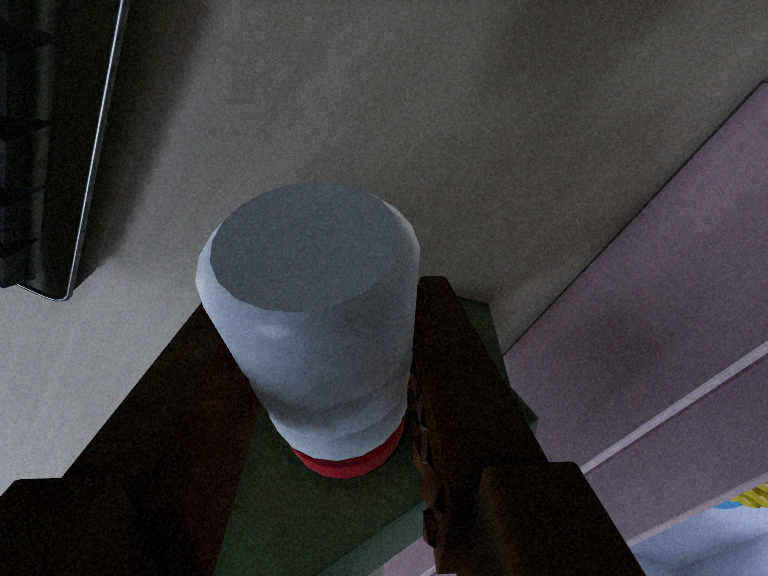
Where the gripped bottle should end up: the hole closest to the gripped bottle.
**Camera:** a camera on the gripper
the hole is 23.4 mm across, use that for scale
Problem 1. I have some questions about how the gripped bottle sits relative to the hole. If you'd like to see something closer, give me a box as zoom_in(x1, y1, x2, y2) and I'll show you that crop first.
zoom_in(30, 126, 480, 576)
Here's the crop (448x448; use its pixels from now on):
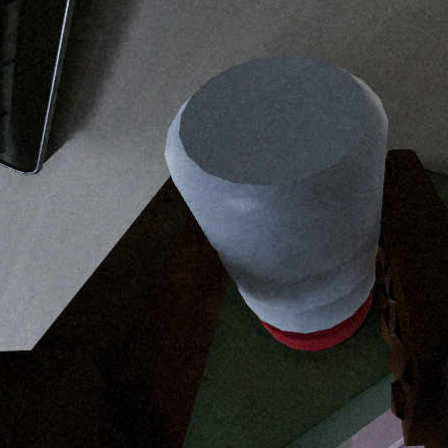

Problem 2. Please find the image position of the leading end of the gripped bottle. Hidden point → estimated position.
(315, 290)

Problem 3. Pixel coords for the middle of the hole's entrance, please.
(320, 285)

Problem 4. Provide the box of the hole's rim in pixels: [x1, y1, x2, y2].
[264, 231, 379, 349]

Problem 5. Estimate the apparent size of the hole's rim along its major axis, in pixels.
125 px

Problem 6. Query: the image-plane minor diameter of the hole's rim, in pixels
109 px

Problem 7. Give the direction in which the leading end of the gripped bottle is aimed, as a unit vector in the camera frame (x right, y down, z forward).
[0.02, 0.64, 0.76]

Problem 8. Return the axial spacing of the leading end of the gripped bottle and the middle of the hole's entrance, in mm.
5 mm

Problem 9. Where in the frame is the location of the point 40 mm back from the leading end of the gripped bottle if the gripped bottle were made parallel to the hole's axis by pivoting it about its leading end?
(204, 153)

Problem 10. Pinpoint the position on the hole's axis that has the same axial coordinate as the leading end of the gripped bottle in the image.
(313, 275)

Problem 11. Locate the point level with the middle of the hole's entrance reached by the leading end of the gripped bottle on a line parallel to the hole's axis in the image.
(322, 299)

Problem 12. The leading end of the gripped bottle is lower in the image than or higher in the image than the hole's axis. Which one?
lower

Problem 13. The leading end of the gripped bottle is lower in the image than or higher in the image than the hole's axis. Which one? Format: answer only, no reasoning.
lower

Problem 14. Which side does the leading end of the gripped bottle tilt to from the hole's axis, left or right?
left

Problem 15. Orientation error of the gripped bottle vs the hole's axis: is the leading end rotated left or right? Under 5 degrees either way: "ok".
left

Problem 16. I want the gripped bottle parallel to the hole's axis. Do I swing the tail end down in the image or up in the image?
down

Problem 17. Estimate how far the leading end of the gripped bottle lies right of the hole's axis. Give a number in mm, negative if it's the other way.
0
